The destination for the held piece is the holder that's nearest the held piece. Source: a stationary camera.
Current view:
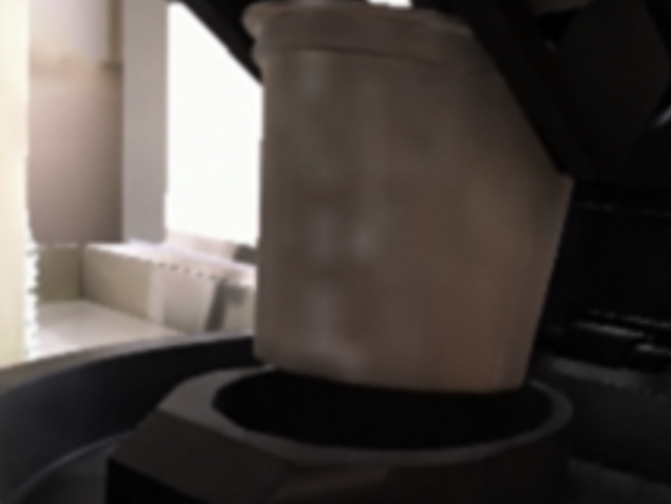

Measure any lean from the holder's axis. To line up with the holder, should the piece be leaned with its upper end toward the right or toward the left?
Its upper end should be leaned toward the left.
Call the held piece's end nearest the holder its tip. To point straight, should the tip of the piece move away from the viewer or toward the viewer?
away
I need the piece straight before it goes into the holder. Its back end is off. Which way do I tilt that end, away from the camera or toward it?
Toward the camera.
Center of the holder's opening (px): (391, 401)
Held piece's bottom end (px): (393, 371)
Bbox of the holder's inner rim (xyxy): [212, 364, 554, 452]
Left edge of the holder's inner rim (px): (213, 400)
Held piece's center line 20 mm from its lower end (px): (413, 230)
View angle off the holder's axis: 75.1°
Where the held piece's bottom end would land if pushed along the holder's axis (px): (391, 400)
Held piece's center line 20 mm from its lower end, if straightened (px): (399, 229)
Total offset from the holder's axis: 0.6 mm
